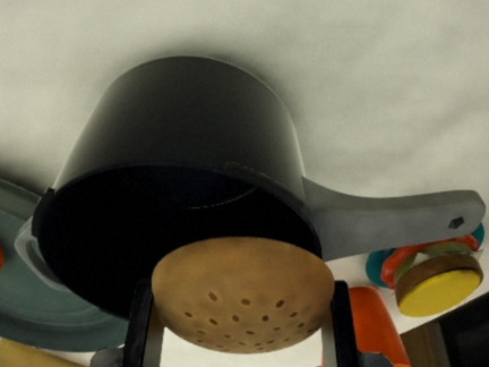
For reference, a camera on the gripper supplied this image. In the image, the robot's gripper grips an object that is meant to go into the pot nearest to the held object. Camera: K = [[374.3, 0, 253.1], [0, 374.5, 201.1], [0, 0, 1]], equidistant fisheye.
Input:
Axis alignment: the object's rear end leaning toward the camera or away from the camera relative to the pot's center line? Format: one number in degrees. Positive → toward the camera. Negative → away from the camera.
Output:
-2
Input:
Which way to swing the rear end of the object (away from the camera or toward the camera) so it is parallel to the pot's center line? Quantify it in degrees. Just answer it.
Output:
toward, 2°
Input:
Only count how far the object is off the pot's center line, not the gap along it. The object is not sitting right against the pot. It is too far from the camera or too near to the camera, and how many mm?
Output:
Too near to the camera, by 5.9 mm.
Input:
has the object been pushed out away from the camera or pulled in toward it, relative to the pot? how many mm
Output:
pulled in toward the camera, 5.9 mm
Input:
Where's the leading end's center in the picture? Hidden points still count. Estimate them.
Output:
(242, 288)
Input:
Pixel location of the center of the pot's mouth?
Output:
(176, 270)
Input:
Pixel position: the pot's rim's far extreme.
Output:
(181, 326)
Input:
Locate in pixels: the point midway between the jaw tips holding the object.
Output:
(242, 280)
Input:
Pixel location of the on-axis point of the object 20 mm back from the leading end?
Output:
(239, 338)
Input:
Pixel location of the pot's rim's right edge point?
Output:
(313, 276)
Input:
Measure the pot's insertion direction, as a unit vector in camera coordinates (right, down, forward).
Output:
[-0.03, -0.73, 0.68]
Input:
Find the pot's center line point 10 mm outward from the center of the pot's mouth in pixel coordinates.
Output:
(174, 292)
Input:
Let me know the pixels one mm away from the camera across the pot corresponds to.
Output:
1.4
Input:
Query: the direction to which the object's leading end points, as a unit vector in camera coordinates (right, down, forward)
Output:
[0.03, -0.76, 0.65]
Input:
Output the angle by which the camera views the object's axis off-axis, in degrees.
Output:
63°
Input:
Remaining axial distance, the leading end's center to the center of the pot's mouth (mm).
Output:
9.6 mm
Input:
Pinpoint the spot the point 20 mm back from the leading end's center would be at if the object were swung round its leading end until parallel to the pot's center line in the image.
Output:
(243, 338)
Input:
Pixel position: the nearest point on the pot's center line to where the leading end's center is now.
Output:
(174, 291)
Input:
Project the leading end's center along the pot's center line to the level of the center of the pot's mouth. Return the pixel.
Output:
(242, 266)
